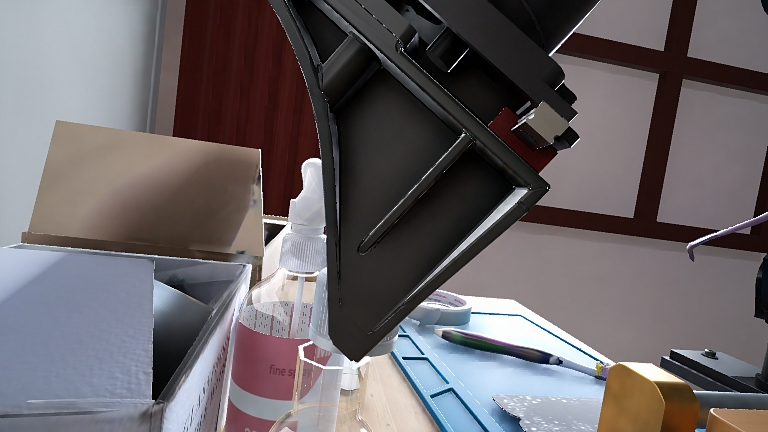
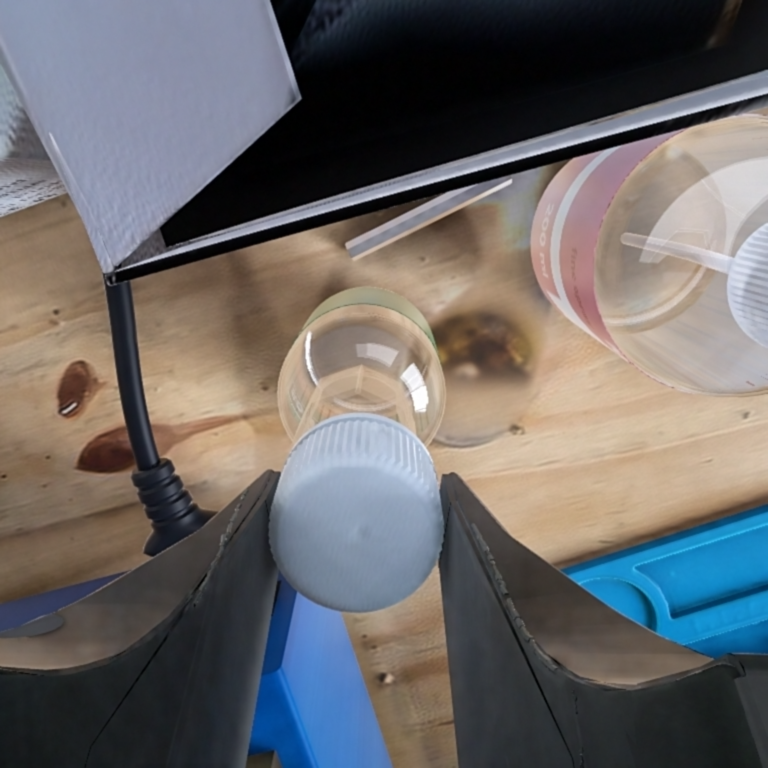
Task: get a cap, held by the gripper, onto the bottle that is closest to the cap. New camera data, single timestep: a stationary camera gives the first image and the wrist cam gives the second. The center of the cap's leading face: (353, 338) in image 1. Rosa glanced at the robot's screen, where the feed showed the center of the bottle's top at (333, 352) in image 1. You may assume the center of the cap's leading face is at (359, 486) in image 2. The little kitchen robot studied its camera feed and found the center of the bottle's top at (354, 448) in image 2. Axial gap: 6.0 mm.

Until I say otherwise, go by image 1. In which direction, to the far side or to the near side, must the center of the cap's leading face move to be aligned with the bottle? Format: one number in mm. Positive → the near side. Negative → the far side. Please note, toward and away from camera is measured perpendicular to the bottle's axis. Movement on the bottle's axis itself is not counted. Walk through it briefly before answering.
Image 1: leading end at (353, 338), bottle at (333, 352)
Image 2: leading end at (359, 486), bottle at (354, 448)
Let g be the gap along the axis, d the offset away from image 1's camera, and s the offset to the right in image 1
s ≈ 6.2 mm
In image 1 it looks 5.6 mm out along the axis: 0.92 g + 0.39 d - 0.01 s = 5.6
In image 2 it looks 1.9 mm across the axis (right is positive): 0.97 d + 0.24 s = 1.9
Solving: g = 6.0 mm, d = 0.4 mm
So: 0.4

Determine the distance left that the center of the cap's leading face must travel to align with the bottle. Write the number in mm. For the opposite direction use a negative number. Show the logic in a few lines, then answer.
Leading end at (353, 338), bottle at (333, 352)
Gap along the axis ≈ 6.0 mm
Pushed straight on, it lands at (350, 354)
Its miss has a component of 17.1 px right
Scale that way ≈ 2.76 px/mm
Offset = 17.1 / 2.76 = 6.2 mm
So: 6.2

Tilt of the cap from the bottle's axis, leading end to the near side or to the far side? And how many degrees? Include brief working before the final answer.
If it were straight, the cap would be seen about 69° from end-on
It's seen about 69° from end-on
Its rear end leans 69 - 69 = 0°
So: 0 degrees
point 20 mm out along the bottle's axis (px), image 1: (340, 299)
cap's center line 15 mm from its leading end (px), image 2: (357, 518)
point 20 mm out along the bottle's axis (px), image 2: (350, 485)
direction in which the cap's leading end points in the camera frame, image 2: [0.00, -0.26, 0.96]
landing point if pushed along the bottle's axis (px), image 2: (360, 475)

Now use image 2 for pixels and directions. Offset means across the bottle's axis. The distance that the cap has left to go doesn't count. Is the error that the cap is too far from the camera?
Yes

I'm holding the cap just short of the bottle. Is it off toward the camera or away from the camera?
It's off away from the camera.
